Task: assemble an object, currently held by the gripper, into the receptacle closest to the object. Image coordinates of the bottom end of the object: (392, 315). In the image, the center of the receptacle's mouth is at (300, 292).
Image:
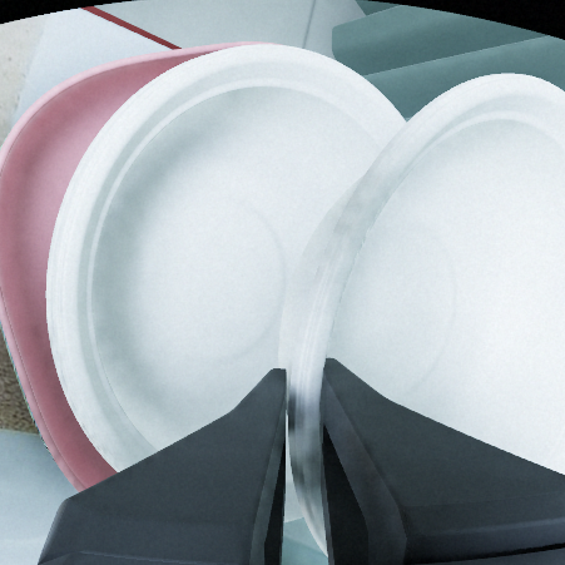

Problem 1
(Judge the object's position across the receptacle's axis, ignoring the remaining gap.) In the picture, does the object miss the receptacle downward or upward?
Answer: It misses downward in the picture.
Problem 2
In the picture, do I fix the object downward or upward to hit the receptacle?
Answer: Fix it upward in the picture.
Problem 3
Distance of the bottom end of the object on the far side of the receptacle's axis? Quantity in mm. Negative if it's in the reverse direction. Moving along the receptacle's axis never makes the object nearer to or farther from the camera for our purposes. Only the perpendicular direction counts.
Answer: 28.2
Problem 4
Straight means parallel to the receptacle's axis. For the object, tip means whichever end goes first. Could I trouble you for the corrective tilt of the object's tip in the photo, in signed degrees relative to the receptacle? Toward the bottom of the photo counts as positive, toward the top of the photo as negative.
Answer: +7°
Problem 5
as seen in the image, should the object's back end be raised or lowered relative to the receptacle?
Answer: it should be raised.
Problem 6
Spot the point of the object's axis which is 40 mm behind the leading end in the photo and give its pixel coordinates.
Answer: (504, 347)
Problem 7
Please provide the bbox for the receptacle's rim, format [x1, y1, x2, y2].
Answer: [78, 62, 445, 509]
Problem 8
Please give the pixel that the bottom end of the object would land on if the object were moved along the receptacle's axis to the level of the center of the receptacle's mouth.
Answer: (370, 313)
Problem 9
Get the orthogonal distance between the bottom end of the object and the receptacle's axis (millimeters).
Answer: 28.4 mm
